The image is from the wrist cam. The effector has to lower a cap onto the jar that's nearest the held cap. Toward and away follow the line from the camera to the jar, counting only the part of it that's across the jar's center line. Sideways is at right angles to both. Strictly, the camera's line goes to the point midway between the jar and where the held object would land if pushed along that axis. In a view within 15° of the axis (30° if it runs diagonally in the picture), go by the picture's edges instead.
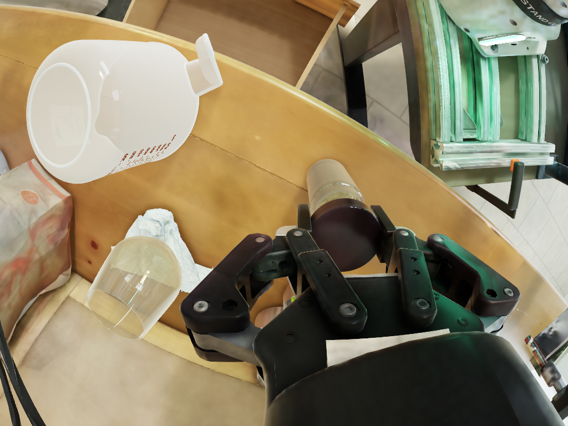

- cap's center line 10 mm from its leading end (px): (345, 240)
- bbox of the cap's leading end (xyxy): [306, 197, 376, 261]
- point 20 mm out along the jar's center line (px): (345, 228)
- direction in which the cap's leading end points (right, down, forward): [0.04, -0.42, 0.91]
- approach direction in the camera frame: [0.04, -0.42, 0.91]
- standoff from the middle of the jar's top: 27.1 mm
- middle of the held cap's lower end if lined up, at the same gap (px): (347, 234)
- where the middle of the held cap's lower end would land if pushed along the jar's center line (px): (336, 212)
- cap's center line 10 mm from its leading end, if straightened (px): (345, 240)
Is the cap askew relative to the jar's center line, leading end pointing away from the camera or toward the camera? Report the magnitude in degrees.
toward, 0.1°
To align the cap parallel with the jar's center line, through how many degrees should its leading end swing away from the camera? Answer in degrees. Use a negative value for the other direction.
0.1
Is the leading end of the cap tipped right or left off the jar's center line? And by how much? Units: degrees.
right, 0.2°
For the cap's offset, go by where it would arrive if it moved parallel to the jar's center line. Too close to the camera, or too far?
Too close.
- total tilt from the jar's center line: 0.2°
